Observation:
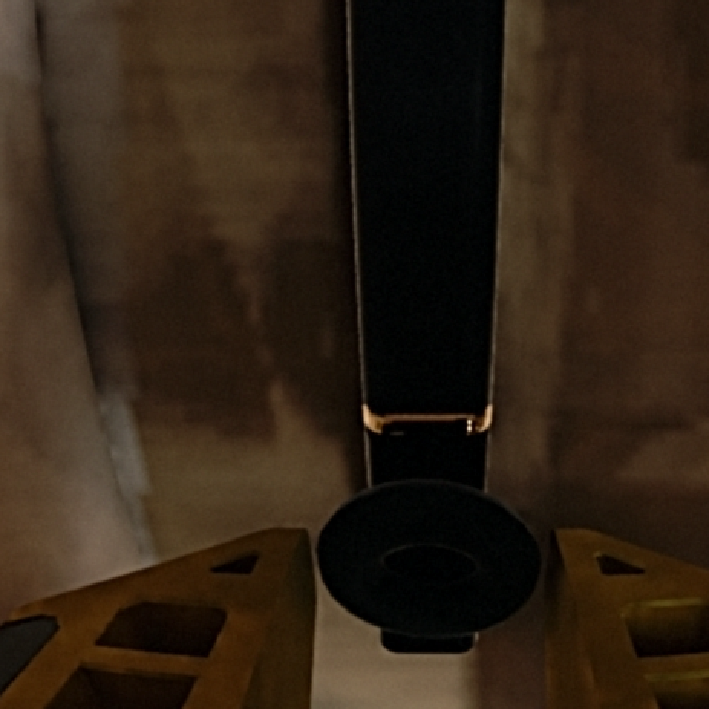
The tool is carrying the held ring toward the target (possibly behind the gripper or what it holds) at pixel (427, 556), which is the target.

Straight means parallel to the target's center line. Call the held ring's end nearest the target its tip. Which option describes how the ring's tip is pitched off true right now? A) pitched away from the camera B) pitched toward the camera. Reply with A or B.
B
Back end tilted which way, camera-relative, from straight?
Away from the camera.
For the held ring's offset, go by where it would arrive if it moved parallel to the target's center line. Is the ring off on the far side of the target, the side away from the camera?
No
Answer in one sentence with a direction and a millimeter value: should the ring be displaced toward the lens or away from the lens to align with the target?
It should be displaced 6.9 mm away from the lens.
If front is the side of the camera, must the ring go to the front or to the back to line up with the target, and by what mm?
To the back, 6.9 mm.
